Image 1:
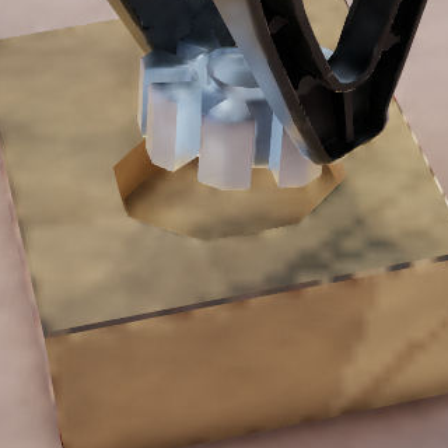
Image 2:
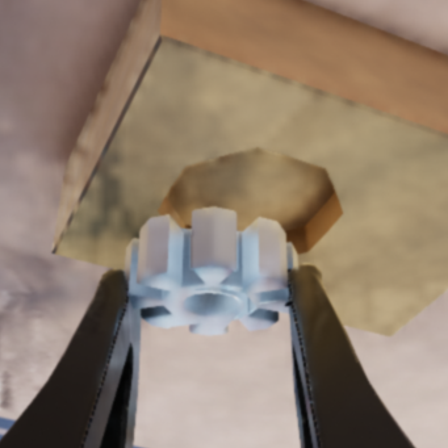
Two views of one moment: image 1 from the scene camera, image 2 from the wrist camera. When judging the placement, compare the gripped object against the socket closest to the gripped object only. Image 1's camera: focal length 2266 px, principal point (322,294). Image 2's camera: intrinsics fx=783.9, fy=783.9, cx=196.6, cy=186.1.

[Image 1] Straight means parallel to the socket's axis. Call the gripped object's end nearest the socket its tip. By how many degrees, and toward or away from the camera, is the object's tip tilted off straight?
4 degrees, toward the camera.
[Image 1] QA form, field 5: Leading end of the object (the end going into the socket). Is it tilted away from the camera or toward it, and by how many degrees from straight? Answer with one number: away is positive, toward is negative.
-4°
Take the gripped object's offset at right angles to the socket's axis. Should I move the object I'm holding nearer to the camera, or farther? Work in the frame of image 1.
I should move it farther.
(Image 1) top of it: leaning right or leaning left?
right
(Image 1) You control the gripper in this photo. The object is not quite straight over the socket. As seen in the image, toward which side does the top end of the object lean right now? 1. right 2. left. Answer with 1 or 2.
1
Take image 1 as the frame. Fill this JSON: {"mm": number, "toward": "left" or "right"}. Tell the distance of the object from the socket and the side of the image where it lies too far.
{"mm": 3, "toward": "right"}
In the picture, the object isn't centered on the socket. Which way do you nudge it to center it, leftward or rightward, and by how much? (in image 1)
Leftward, 3 mm
